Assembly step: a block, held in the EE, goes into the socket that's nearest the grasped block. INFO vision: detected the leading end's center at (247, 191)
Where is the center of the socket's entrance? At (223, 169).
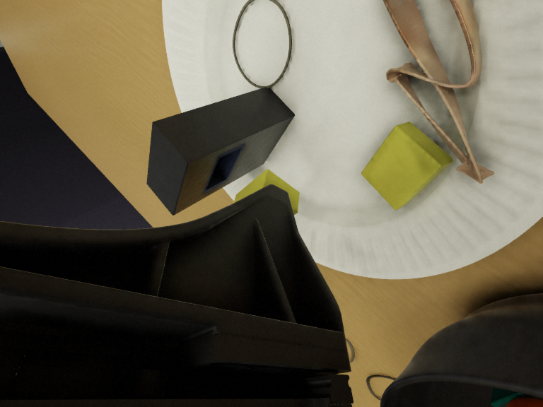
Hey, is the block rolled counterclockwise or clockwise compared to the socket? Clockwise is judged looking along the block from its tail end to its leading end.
Clockwise
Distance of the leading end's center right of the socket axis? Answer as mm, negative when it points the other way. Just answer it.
2.5
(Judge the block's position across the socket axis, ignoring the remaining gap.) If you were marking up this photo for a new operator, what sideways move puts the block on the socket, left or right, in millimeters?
Left, 2.5 mm
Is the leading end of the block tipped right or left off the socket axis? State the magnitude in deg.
14 degrees left
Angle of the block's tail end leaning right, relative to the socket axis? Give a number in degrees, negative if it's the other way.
14
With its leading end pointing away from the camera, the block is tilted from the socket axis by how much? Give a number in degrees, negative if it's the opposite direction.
-31
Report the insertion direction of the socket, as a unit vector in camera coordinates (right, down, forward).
[-0.66, -0.74, 0.12]
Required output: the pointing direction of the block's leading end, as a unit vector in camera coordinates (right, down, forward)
[-0.76, -0.51, -0.41]
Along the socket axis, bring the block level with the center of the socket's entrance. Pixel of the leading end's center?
(225, 166)
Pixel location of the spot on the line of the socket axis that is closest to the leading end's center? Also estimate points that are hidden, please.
(244, 195)
